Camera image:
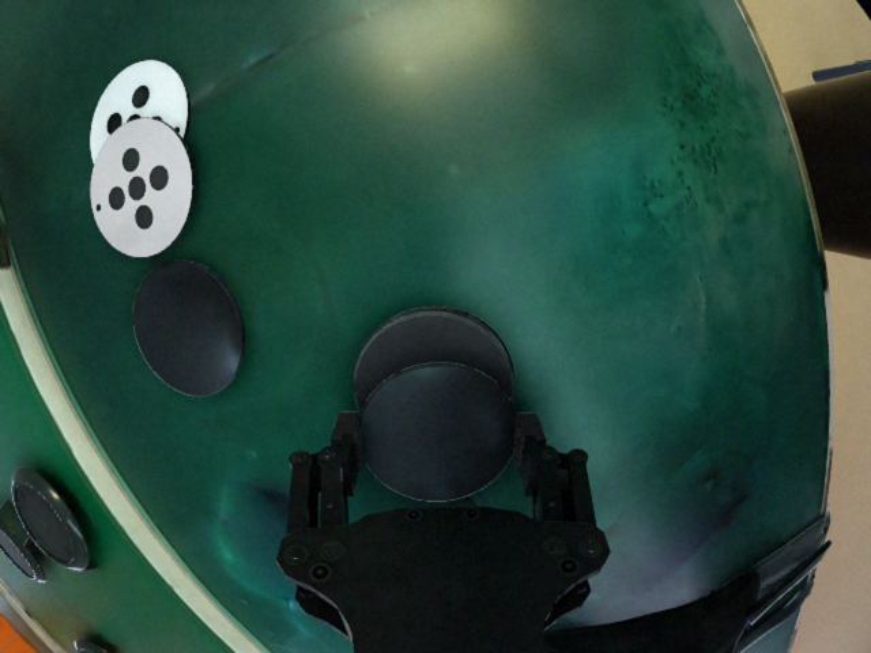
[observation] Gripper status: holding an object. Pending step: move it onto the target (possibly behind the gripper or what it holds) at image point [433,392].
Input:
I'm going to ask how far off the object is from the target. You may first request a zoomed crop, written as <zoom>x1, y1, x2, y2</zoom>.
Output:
<zoom>190, 230, 560, 600</zoom>
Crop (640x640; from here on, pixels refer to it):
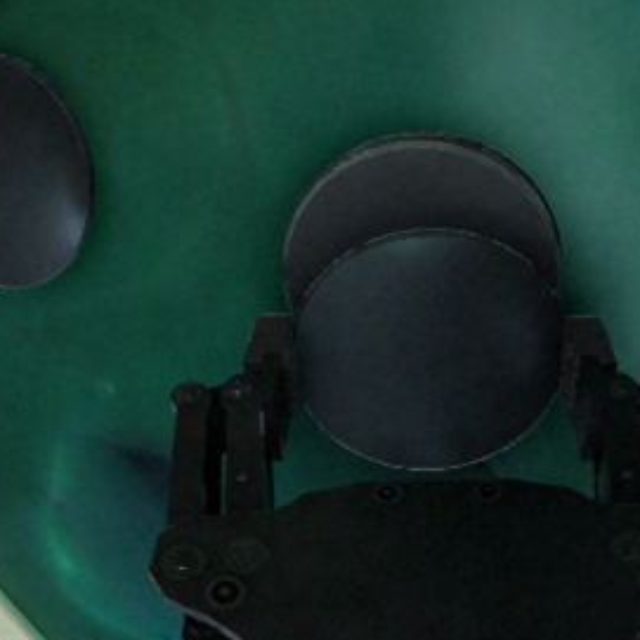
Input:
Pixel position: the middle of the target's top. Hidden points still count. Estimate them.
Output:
(421, 281)
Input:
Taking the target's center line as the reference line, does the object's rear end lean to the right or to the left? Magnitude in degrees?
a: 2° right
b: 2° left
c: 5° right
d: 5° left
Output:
c
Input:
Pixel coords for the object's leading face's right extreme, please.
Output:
(565, 361)
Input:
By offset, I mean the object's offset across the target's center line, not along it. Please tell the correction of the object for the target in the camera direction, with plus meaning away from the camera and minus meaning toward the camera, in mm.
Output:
-16.6 mm
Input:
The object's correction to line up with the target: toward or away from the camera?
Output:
Toward
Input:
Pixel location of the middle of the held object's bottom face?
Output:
(429, 356)
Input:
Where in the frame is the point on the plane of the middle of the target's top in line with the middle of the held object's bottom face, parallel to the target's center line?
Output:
(430, 346)
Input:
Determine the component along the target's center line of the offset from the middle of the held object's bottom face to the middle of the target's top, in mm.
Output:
4.5
